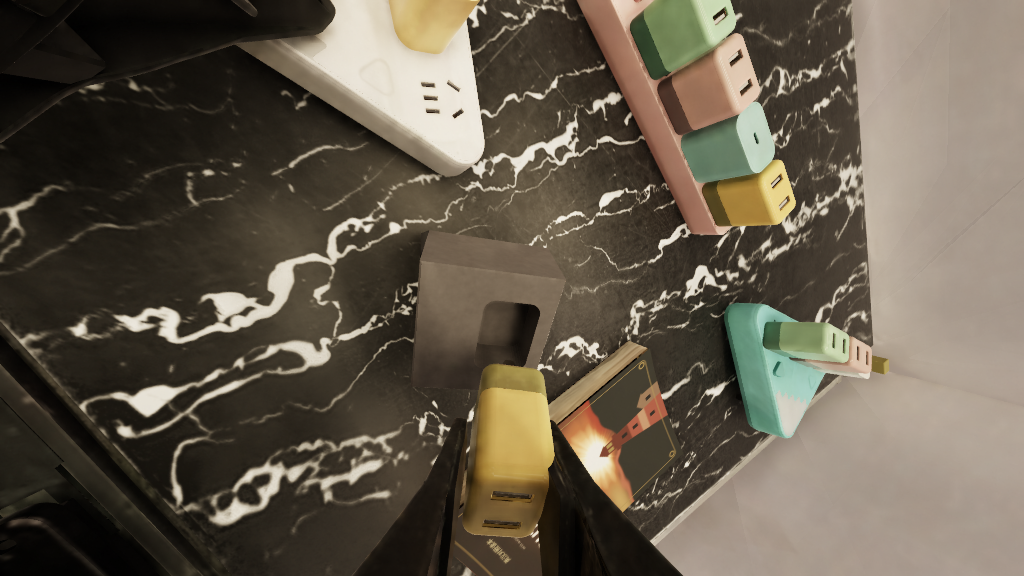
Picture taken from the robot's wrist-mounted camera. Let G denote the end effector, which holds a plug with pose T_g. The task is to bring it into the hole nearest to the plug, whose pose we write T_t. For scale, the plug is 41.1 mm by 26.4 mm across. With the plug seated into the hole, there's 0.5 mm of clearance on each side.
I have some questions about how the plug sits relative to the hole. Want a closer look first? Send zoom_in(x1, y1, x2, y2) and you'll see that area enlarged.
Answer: zoom_in(400, 240, 710, 550)
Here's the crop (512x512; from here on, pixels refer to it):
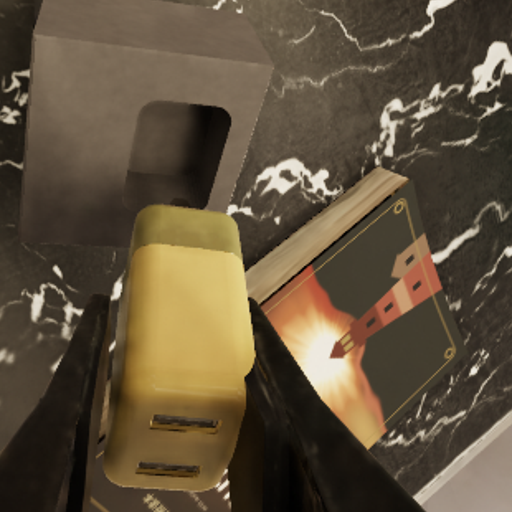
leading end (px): [175, 215]
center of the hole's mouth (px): [175, 162]
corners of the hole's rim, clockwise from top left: [141, 98], [235, 108], [203, 216], [119, 211]
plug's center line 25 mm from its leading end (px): [176, 287]
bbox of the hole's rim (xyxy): [119, 98, 235, 216]
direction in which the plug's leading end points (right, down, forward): [-0.02, -0.51, 0.86]
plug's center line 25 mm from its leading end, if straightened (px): [186, 285]
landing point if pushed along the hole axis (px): [173, 196]
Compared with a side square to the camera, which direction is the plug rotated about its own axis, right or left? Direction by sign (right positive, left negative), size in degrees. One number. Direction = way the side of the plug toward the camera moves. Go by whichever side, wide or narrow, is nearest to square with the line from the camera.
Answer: +11
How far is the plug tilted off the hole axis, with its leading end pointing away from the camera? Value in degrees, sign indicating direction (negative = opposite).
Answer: 0
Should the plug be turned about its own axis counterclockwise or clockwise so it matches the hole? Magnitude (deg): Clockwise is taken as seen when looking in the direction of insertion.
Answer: 1° clockwise
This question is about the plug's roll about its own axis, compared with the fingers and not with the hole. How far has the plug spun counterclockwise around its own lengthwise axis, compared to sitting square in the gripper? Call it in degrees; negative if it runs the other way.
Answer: -6
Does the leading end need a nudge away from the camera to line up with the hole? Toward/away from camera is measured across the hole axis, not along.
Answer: no
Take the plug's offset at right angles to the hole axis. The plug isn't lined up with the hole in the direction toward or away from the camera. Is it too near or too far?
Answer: Too far
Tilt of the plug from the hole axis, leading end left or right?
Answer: right
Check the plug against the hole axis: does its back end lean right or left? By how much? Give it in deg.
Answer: 6° left
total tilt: 6°
